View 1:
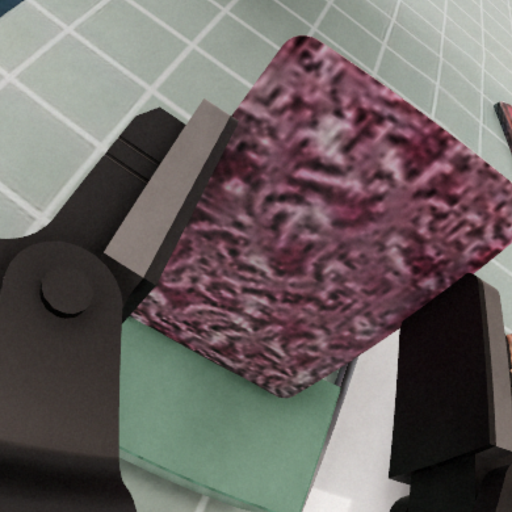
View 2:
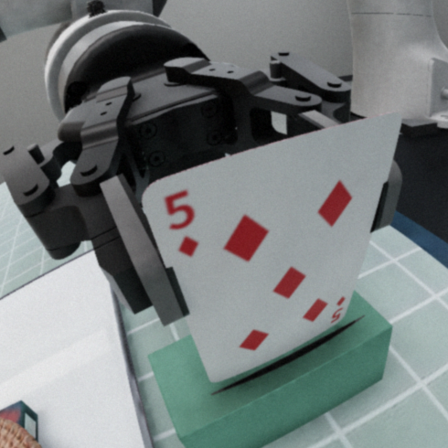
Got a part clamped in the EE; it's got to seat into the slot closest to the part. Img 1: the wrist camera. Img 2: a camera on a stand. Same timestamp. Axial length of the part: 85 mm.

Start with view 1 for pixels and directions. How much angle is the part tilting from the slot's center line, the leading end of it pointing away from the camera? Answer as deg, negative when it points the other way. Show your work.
Leading end at (196, 353)
50 mm back along its center line: (312, 251)
If it were straight, that would be at (300, 309)
The difference has a component of 43.4 px away from the camera
At about 4.32 px/mm, that's 43.4 / 4.32 = 10.0 mm
Its tail end leans asin(10.0 / 50) = 12° that way, so its leading end points towards the camera
Final answer: -12

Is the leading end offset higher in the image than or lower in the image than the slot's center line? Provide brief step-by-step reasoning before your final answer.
Leading end at (196, 353), slot at (185, 340)
Gap along the axis ≈ 2.2 mm
Pushed straight in, it lands at (193, 354)
Its miss has a component of 16.7 px down in the image
Scale that way ≈ 3.78 px/mm
Offset = 16.7 / 3.78 = 4.4 mm
Final answer: Lower

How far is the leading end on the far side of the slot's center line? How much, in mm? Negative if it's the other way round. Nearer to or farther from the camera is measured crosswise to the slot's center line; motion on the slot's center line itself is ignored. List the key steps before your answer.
View 1: leading end at (196, 353), slot at (185, 340)
View 2: leading end at (282, 351), slot at (294, 355)
Let g be the gap along the axis, d the offset away from view 1's camera, and s the offset downward in view 1
s ≈ 4.4 mm
In view 1 it looks 0.9 mm out along the axis: 0.38 g + 0.92 d - 0.04 s = 0.9
In view 2 it looks 1.9 mm out along the axis: 0.61 g - 0.77 d + 0.18 s = 1.9
Solving: g = 2.2 mm, d = 0.3 mm
Final answer: 0.3

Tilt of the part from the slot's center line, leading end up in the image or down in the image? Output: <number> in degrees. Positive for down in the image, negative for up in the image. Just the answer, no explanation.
10
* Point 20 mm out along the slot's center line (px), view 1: (215, 325)
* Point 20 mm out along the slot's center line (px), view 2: (290, 317)
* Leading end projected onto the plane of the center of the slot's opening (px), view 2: (282, 355)
